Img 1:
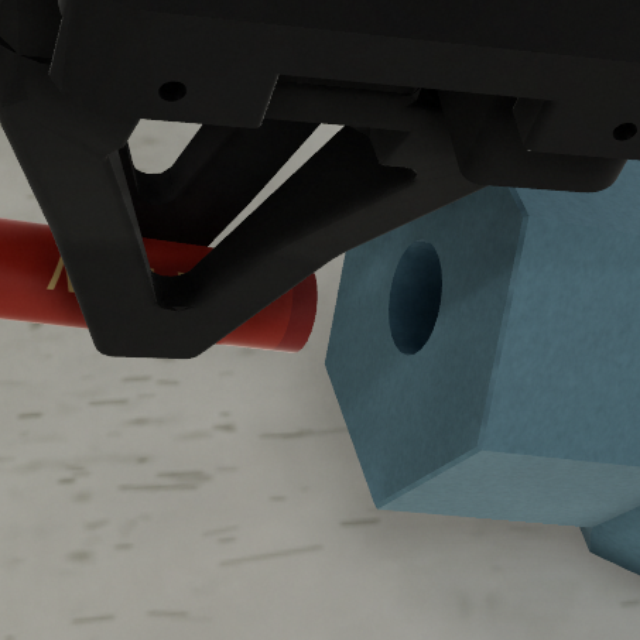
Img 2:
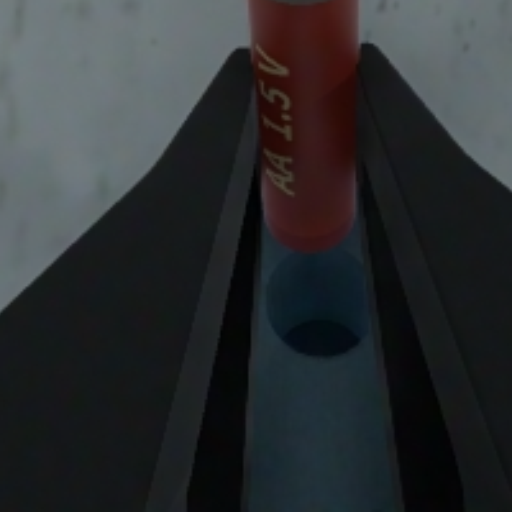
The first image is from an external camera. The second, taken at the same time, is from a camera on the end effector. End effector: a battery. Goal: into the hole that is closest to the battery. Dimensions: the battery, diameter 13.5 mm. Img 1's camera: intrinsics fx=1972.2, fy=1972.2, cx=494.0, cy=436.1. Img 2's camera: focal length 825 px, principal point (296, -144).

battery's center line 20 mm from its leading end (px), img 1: (176, 290)
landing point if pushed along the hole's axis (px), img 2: (310, 273)
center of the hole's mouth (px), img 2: (321, 298)
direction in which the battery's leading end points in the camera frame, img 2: [0.03, 0.83, 0.56]
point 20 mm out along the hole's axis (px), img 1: (291, 279)
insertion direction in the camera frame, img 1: [0.87, 0.09, 0.48]
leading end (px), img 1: (305, 307)
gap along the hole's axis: 16 mm
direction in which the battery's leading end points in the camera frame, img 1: [0.87, 0.09, 0.49]
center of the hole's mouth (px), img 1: (414, 297)
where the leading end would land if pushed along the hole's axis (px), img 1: (405, 321)
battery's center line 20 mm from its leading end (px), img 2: (307, 127)
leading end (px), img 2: (309, 213)
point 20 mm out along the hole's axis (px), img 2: (321, 224)
